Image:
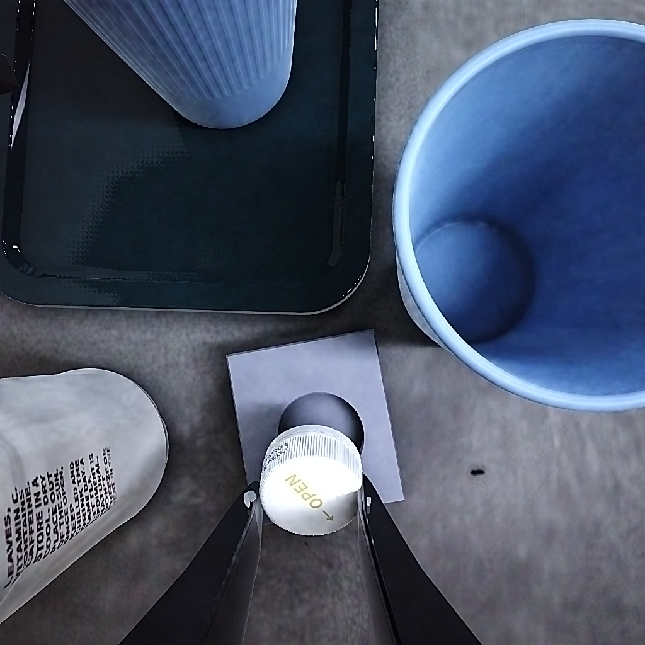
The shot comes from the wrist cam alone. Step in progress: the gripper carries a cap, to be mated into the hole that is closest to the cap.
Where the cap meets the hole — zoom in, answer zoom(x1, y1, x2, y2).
zoom(260, 370, 460, 570)
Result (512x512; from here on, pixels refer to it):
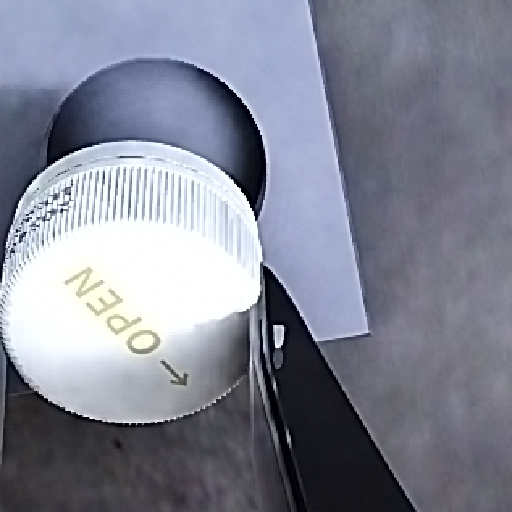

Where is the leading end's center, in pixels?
(135, 240)

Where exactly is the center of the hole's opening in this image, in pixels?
(152, 172)

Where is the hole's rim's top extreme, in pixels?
(152, 57)

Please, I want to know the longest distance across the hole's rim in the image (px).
231

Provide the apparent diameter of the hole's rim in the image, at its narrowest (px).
227

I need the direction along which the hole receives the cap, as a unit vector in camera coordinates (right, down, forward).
[0.03, 0.05, 1.00]

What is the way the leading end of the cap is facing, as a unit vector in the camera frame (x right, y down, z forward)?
[0.03, -0.42, 0.91]

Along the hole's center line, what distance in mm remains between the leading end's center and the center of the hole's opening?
Unclear when looking along the axis: probably 19 to 39 mm. A look from the side would help.

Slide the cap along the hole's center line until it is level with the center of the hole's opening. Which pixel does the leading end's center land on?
(143, 206)

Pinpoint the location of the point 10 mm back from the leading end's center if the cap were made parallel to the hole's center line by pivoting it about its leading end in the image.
(130, 259)

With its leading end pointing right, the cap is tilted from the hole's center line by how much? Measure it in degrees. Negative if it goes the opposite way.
0

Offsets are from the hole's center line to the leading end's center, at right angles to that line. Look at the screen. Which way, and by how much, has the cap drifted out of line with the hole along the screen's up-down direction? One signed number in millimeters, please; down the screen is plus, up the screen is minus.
+4.7 mm

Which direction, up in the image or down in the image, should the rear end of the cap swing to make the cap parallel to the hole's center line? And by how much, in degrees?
28° up

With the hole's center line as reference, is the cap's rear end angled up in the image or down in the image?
Down

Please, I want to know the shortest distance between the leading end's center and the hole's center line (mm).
4.9
